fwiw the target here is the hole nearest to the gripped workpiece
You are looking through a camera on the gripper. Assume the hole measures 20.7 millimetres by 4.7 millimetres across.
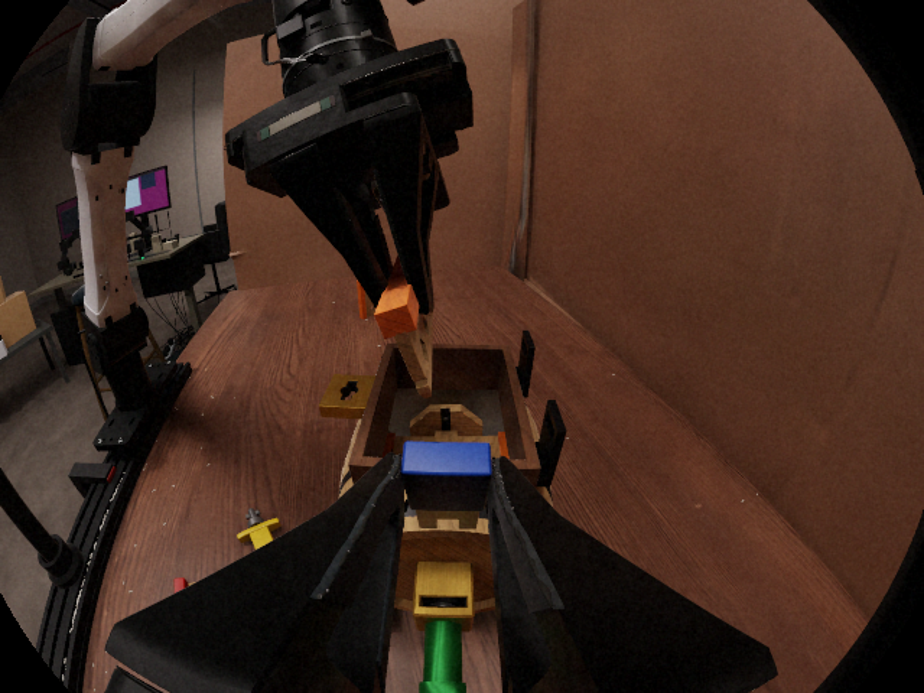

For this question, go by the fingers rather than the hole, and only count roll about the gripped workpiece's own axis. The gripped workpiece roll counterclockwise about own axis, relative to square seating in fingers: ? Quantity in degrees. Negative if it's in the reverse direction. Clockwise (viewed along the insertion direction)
0.7
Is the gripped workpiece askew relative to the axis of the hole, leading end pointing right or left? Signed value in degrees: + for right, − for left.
0.6
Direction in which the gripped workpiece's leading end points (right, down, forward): [-0.03, 0.74, 0.67]
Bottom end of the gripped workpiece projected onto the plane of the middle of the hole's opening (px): (447, 583)
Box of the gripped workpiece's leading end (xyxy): [421, 522, 474, 530]
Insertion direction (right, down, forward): [-0.03, 0.87, 0.48]
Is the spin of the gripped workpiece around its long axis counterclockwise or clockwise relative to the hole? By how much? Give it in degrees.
0.4° clockwise
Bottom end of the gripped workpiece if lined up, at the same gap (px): (442, 549)
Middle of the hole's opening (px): (443, 601)
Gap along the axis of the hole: 53.9 mm
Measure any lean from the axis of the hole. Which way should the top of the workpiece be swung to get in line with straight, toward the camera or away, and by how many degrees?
Away from the camera, 12.8°
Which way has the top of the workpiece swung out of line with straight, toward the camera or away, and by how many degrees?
Toward the camera, 12.8°
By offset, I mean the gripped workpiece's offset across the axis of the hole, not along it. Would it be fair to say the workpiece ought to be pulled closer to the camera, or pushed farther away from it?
pulled
